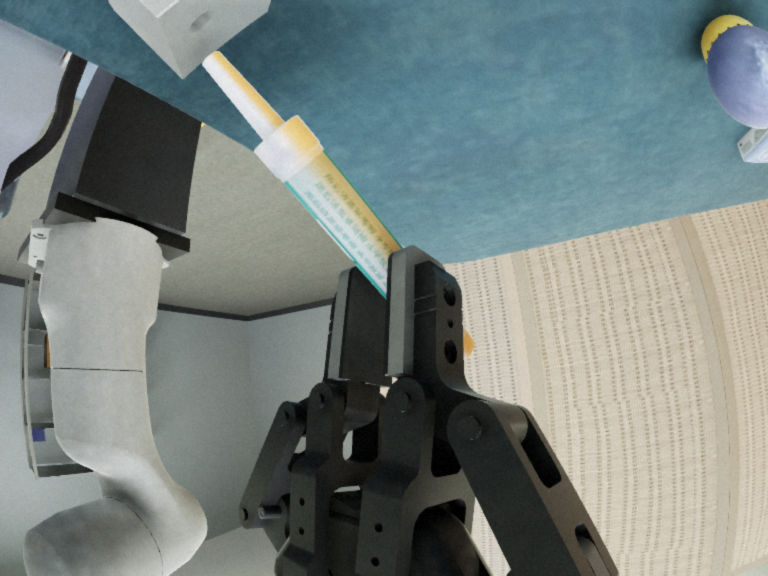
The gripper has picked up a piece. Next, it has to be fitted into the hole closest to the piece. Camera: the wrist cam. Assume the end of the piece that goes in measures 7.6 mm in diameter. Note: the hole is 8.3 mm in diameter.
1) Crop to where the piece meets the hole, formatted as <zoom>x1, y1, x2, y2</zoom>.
<zoom>120, 0, 280, 160</zoom>
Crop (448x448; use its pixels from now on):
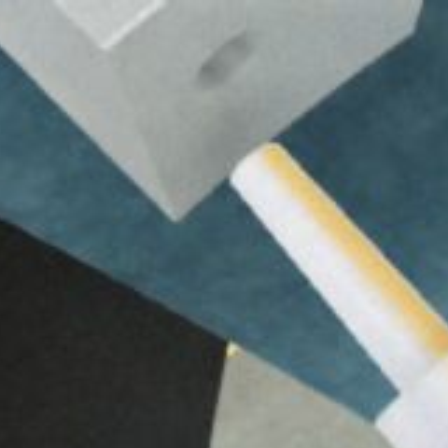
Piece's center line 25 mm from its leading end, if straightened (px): [413, 326]

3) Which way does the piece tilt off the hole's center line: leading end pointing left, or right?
Right
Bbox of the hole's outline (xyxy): [192, 30, 259, 92]
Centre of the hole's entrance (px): [226, 61]
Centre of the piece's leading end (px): [253, 162]
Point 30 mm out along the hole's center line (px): [419, 258]
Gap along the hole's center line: 9.6 mm

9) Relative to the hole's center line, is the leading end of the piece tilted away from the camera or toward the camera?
Away

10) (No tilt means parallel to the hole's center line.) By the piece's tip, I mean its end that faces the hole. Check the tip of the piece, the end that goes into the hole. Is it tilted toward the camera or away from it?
Away from it
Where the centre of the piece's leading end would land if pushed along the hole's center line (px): [196, 105]
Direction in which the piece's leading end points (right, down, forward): [-0.58, -0.67, -0.46]
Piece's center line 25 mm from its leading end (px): [403, 334]

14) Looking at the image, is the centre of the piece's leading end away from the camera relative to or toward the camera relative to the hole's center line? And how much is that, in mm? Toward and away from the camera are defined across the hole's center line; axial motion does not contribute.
Away, 3.6 mm

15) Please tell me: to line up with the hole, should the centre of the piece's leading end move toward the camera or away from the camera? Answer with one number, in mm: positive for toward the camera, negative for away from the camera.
3.6
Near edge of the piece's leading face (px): [246, 156]
